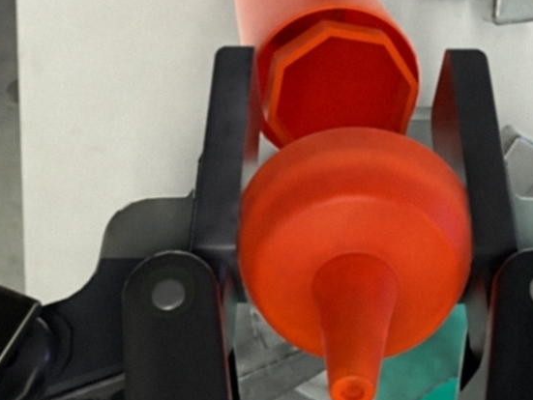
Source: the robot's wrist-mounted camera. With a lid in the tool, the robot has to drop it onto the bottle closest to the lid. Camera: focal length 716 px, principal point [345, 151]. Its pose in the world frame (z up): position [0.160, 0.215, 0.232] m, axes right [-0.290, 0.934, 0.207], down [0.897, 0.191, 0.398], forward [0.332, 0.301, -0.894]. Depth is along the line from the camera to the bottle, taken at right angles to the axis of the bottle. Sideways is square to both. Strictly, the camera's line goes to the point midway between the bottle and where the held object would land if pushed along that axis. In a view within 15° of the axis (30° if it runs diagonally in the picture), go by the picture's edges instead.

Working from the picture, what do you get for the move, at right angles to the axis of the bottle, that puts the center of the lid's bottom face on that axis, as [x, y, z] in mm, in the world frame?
[-9.7, 2.5, 0.0]
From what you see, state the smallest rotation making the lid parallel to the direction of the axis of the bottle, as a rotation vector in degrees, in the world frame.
[-10, -4, 0]
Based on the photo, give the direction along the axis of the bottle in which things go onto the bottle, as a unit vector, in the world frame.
[0.00, 0.00, -1.00]
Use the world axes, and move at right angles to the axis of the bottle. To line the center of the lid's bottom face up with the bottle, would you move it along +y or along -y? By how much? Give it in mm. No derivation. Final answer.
2.5 mm +y
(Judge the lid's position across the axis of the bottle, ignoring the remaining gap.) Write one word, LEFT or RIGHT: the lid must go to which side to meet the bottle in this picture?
RIGHT
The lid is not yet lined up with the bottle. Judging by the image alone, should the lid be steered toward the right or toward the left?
Toward the right
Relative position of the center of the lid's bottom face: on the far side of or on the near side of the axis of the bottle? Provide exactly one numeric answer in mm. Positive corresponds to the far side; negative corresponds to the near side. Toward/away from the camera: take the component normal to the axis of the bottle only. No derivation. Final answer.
5.5
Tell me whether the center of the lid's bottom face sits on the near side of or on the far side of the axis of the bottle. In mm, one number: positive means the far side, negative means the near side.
5.5
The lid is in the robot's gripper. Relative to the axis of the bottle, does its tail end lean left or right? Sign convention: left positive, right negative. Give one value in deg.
10
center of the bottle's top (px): [343, 103]
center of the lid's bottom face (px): [354, 233]
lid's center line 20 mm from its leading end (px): [359, 317]
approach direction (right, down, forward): [-0.21, -0.40, 0.89]
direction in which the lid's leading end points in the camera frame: [-0.02, -0.42, 0.91]
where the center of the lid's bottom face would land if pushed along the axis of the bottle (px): [316, 147]
